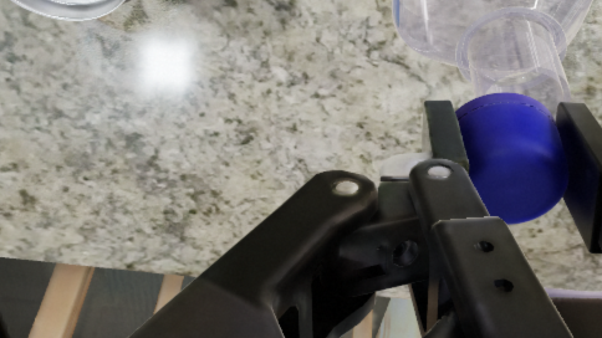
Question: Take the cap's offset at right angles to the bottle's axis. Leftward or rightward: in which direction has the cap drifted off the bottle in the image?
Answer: Leftward
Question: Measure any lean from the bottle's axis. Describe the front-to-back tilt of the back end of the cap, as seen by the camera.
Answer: Leaning toward the camera
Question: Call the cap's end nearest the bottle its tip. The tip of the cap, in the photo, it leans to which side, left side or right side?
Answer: left
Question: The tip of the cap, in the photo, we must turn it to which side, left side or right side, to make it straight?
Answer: right
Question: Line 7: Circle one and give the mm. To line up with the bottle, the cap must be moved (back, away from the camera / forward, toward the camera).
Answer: Forward, toward the camera, 6 mm
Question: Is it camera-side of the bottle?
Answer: No.
